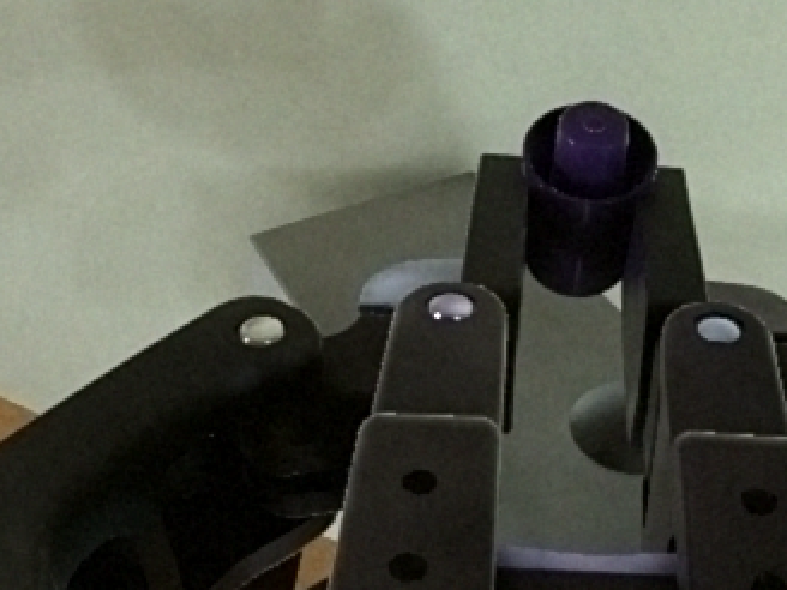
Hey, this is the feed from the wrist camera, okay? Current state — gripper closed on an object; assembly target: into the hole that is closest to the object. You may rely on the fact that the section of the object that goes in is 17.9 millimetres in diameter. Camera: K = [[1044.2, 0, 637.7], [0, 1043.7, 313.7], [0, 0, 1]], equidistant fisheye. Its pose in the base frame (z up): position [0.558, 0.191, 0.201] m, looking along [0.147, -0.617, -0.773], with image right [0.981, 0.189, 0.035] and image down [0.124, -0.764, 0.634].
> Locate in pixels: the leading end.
[576, 255]

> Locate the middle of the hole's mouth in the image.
[634, 426]

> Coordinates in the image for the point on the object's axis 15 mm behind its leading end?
[585, 192]

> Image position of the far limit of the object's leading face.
[584, 214]

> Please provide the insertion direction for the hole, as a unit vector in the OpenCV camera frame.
[-0.13, 0.77, 0.63]

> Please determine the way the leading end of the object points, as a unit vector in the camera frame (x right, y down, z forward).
[-0.13, 0.55, 0.83]

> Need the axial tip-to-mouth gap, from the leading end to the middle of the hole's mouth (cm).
3.11

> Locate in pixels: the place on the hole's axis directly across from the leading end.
[660, 281]

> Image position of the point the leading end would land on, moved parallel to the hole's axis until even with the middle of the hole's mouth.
[560, 401]

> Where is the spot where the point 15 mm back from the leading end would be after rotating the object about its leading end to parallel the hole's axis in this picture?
[586, 171]

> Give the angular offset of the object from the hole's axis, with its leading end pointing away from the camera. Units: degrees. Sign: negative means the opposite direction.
17.4

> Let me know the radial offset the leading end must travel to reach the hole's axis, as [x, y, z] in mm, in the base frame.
[12.7, 0.8, 4.9]

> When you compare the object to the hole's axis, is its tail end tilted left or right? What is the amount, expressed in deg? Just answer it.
1.5° right

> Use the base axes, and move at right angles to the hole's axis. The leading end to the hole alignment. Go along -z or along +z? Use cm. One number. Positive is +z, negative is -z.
0.49

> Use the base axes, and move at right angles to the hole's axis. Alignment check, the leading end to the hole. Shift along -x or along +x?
+x

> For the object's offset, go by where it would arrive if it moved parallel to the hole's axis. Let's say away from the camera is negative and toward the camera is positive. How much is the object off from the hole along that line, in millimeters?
-3.6 mm

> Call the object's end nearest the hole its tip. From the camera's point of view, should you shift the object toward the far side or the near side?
The near side

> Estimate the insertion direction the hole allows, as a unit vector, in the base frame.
[0.06, -1.00, 0.00]

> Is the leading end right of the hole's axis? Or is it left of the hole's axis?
left

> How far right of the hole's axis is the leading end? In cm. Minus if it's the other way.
-1.31
